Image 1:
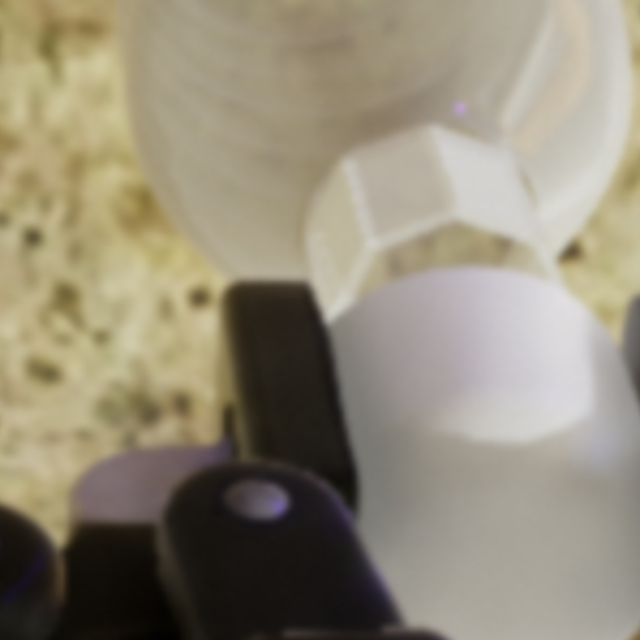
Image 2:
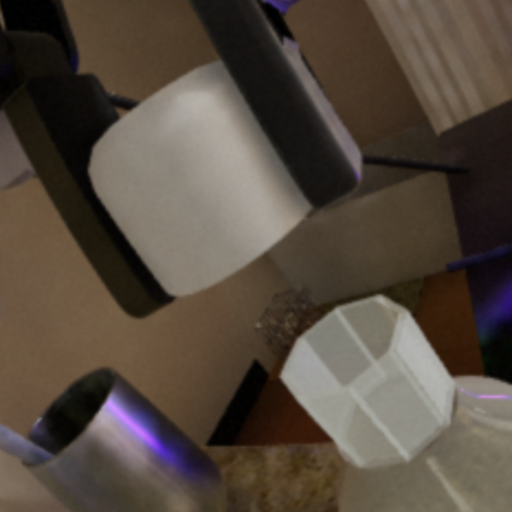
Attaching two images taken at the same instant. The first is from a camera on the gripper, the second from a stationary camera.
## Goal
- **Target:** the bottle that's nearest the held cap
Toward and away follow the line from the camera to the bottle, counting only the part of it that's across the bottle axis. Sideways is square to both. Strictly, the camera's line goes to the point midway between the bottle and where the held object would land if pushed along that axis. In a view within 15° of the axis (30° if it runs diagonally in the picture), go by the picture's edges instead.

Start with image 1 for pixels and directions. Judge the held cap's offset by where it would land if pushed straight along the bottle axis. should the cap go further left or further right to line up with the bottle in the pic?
further right
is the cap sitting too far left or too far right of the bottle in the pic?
too far left
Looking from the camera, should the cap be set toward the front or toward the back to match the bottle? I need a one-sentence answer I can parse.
It should be set toward the back.
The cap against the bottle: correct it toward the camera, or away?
away
